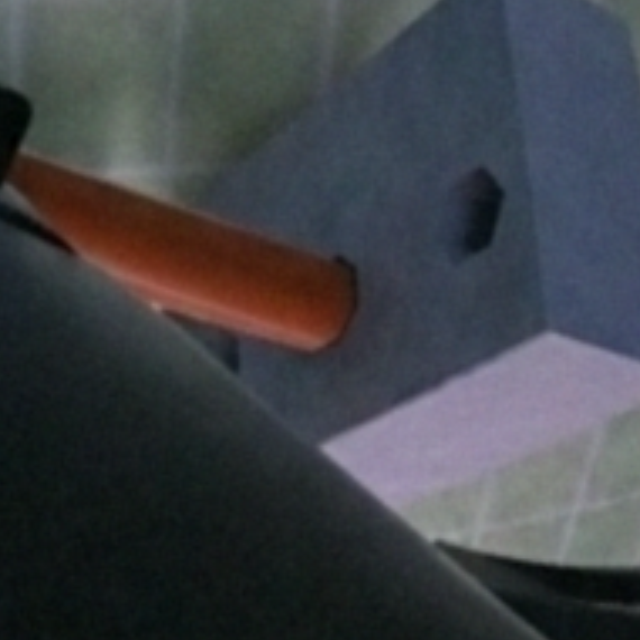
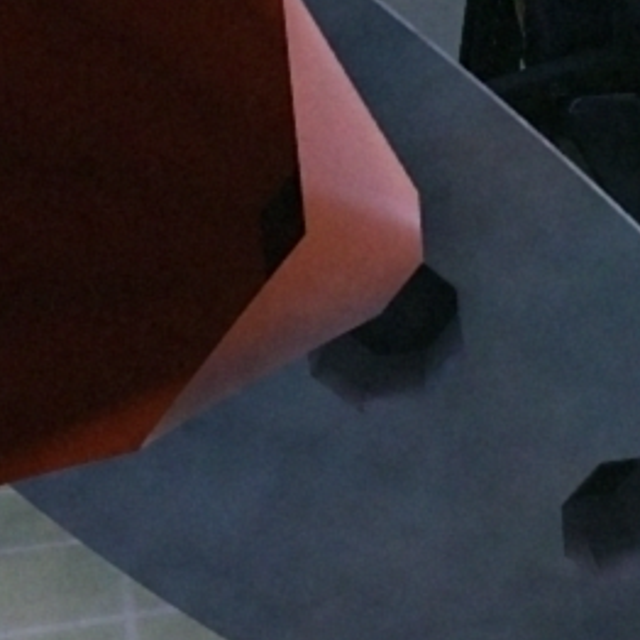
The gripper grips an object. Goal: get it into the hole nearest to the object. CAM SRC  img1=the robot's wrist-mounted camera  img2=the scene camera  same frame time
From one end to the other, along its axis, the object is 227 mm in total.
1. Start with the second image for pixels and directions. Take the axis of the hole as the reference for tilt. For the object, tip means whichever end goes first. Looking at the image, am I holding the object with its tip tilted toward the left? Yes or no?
No
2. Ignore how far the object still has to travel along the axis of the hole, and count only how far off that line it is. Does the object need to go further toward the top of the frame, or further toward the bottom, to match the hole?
Further toward the bottom
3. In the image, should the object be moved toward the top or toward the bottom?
Bottom
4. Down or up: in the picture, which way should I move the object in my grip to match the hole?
down
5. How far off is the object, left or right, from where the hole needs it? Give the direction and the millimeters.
3 mm left
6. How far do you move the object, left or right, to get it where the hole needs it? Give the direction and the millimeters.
3 mm right
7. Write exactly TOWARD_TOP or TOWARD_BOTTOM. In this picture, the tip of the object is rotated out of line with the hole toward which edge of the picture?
TOWARD_BOTTOM
